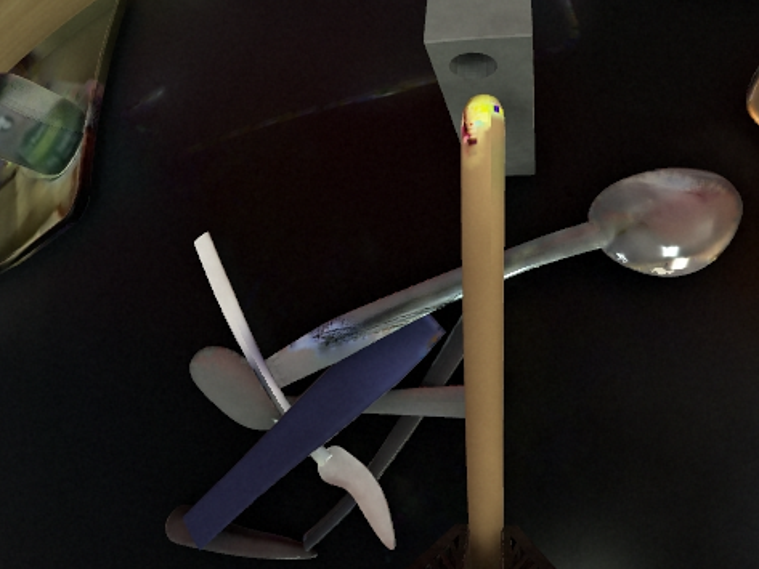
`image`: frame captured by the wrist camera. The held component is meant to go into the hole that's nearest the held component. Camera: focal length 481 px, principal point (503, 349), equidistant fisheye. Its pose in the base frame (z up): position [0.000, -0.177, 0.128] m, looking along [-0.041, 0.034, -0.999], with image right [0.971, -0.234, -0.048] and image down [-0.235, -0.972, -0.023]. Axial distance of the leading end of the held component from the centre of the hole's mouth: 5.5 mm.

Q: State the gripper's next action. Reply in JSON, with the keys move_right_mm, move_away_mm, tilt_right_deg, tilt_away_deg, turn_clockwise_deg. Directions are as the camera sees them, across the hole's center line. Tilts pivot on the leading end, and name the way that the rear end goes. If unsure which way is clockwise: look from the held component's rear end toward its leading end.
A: {"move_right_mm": -2.4, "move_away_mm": -4.6, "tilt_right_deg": 0, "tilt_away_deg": -3, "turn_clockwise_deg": 0}
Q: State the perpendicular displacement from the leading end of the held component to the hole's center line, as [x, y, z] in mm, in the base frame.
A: [-1.8, 0.4, 4.9]
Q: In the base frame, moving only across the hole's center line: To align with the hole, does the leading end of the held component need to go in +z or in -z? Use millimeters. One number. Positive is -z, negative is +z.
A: -4.9
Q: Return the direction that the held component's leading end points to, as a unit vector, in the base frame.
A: [0.23, 0.97, 0.06]
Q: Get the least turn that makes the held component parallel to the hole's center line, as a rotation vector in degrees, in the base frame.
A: [-3, 1, 0]
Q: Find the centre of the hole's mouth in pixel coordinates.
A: (473, 66)
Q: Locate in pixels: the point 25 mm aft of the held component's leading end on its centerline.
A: (483, 199)
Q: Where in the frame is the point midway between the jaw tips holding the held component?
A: (488, 562)
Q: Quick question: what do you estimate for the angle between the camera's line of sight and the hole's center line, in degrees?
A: 55°
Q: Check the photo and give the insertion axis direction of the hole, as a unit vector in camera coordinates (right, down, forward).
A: [-0.01, -1.00, 0.02]
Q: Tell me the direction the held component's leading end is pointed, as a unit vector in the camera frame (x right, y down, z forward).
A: [-0.01, -1.00, -0.04]
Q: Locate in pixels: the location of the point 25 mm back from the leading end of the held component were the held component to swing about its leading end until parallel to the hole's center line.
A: (482, 197)
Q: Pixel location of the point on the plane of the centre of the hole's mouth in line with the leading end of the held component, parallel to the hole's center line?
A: (483, 77)
